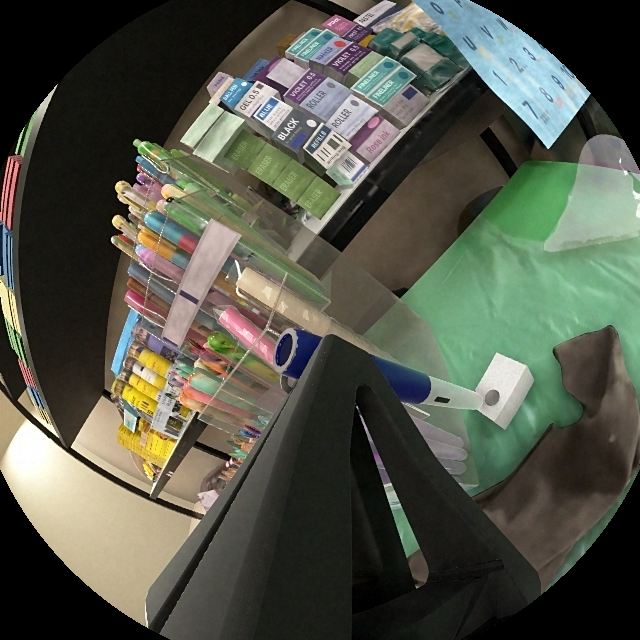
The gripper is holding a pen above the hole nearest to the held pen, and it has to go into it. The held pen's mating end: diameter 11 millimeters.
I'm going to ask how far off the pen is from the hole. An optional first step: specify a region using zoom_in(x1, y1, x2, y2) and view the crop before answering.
zoom_in(430, 360, 530, 460)
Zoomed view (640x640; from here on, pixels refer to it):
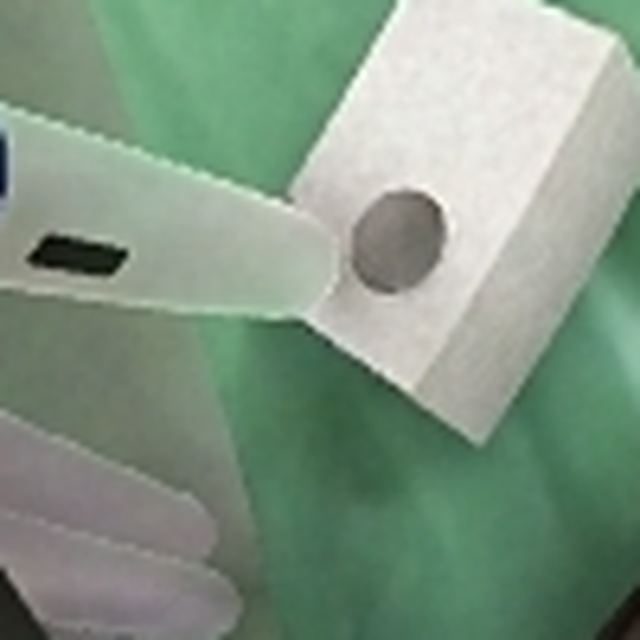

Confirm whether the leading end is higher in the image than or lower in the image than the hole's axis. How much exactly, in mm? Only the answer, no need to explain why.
lower, 4.9 mm

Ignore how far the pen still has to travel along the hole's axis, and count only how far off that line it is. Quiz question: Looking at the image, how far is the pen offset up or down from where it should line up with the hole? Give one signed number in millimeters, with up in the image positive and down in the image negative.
-4.9 mm

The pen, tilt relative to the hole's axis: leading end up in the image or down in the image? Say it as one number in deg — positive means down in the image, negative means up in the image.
-14

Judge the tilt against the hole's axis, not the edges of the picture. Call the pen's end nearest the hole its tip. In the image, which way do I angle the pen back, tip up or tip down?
Tip down
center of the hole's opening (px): [397, 240]
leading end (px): [302, 267]
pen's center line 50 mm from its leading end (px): [112, 224]
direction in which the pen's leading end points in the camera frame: [0.79, 0.33, 0.51]
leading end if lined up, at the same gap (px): [340, 188]
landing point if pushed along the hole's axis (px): [362, 313]
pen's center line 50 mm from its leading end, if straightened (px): [69, 91]
